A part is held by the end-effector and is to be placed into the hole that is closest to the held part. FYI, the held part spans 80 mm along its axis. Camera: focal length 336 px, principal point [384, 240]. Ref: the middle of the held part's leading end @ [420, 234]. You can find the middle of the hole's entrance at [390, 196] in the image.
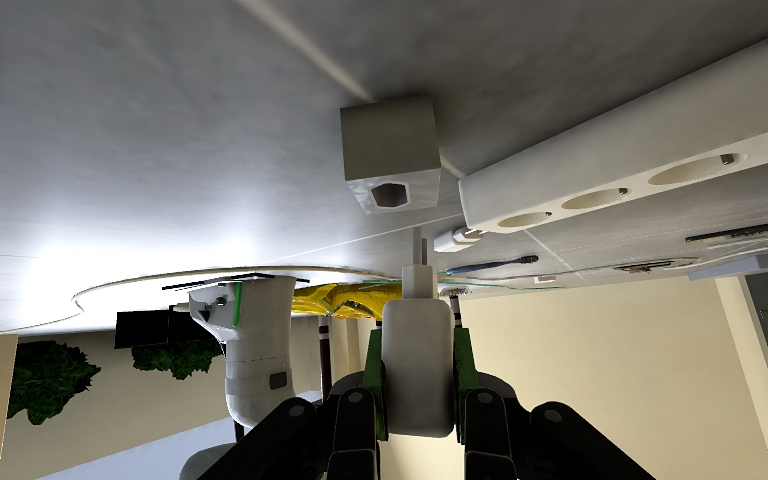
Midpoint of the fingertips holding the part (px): [420, 345]
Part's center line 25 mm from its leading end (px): [420, 287]
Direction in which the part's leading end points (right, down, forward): [0.02, -0.96, 0.28]
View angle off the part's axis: 73 deg
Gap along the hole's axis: 20 mm
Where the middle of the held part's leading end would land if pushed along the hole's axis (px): [415, 193]
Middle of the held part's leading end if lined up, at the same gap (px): [394, 236]

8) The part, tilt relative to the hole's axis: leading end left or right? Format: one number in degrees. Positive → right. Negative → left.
6

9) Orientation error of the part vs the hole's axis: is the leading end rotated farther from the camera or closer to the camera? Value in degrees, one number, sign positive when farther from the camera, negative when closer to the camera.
4

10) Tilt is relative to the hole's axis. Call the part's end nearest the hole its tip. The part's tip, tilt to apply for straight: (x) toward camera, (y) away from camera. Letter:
x

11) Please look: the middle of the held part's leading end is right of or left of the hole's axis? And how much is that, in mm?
12 mm right

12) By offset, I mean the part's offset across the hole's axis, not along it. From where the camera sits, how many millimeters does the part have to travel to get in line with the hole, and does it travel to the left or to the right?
12 mm, to the left
